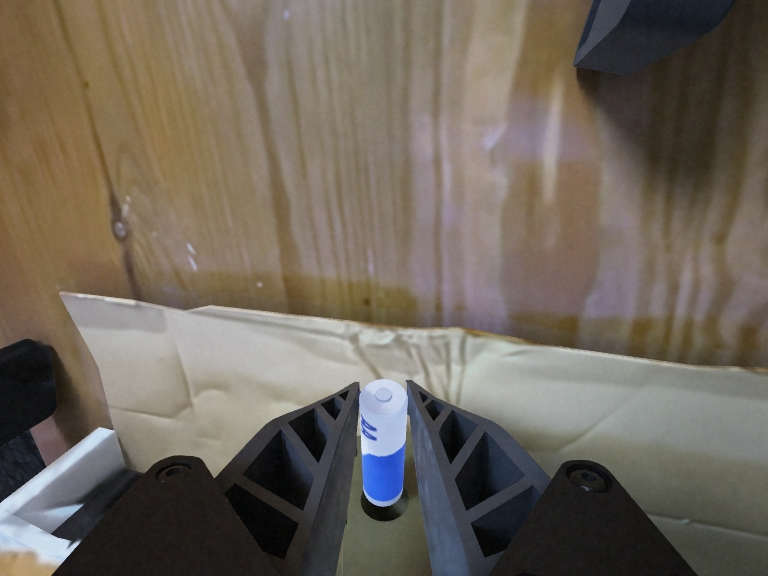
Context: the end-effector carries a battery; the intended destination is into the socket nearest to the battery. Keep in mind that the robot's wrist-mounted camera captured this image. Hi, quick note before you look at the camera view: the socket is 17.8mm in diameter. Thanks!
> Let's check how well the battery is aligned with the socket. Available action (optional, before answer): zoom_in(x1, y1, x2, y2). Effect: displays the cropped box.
zoom_in(270, 340, 500, 570)
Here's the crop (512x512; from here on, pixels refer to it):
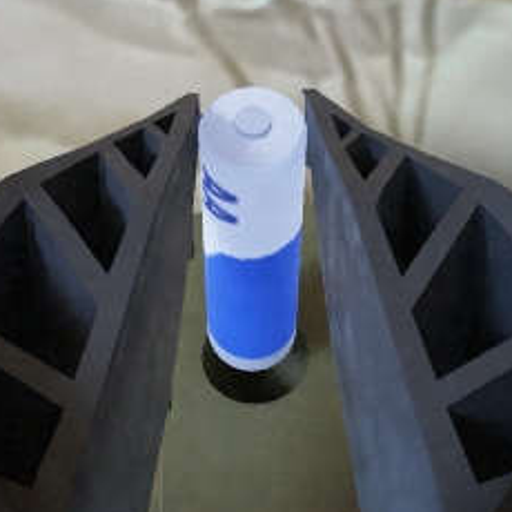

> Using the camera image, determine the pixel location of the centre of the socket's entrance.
(255, 354)

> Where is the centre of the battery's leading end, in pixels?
(251, 328)

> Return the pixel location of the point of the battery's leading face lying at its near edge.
(252, 374)

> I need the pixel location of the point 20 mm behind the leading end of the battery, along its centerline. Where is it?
(252, 255)

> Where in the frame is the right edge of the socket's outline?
(309, 352)

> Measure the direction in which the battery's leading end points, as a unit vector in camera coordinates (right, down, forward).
[0.00, 0.84, 0.55]

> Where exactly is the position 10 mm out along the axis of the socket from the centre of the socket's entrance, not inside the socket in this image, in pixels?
(254, 308)

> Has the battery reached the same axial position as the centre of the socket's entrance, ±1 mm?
no

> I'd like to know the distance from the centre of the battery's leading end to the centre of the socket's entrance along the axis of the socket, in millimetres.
5.5 mm

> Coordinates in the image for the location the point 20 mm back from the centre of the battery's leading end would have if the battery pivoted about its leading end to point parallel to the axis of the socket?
(249, 231)

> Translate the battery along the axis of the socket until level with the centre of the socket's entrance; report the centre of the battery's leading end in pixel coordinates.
(252, 354)

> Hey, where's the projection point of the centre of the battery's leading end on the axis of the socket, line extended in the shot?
(254, 329)

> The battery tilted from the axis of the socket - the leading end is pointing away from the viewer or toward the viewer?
away

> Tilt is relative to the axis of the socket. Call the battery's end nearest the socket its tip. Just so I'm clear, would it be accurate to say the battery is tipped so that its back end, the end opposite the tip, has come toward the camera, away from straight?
Yes

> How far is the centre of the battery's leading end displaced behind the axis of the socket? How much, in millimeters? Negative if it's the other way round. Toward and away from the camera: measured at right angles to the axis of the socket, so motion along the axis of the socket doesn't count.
0.0

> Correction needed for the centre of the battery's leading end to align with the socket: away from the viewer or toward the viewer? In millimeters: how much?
0.0 mm

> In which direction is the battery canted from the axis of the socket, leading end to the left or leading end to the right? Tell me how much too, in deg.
left, 1 deg
